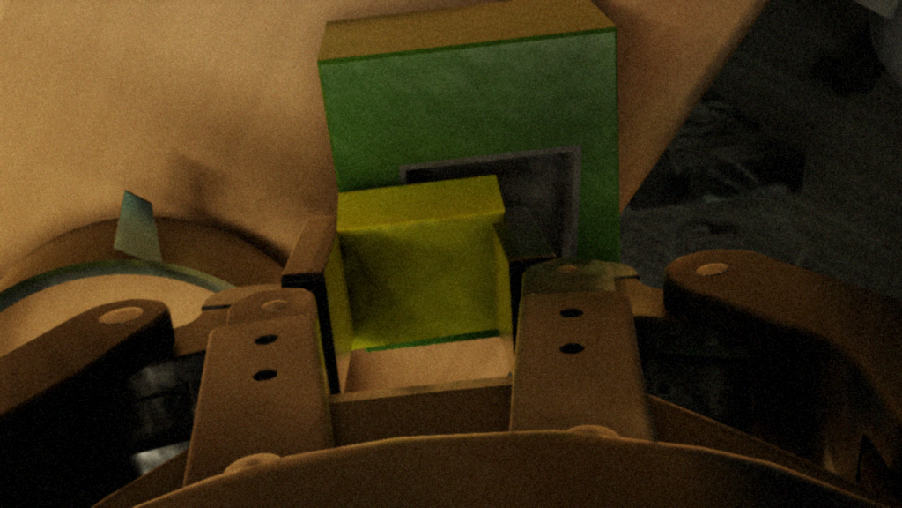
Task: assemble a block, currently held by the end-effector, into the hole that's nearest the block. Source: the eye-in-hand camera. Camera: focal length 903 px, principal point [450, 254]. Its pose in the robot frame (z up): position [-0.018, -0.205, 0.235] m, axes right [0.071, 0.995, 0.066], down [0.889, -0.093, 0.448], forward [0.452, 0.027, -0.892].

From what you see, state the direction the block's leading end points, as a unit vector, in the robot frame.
[-0.11, 0.00, -0.99]
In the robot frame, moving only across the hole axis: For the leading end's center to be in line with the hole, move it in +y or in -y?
+y
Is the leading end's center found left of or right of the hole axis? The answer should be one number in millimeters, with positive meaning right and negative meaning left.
-14.1
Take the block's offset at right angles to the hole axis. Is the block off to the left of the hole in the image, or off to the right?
It's off to the left.
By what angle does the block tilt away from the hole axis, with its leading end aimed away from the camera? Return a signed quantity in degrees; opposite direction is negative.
-6.1
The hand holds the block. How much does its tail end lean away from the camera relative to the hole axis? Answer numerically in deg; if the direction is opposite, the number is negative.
6.1
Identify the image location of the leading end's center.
[419, 242]
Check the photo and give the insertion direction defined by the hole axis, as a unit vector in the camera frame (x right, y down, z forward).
[-0.07, -0.45, 0.89]
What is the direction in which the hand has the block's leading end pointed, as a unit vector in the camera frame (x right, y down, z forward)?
[-0.08, -0.54, 0.84]
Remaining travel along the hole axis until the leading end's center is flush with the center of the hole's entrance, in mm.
2.0 mm
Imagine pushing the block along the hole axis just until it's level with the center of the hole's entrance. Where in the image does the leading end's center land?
[419, 237]
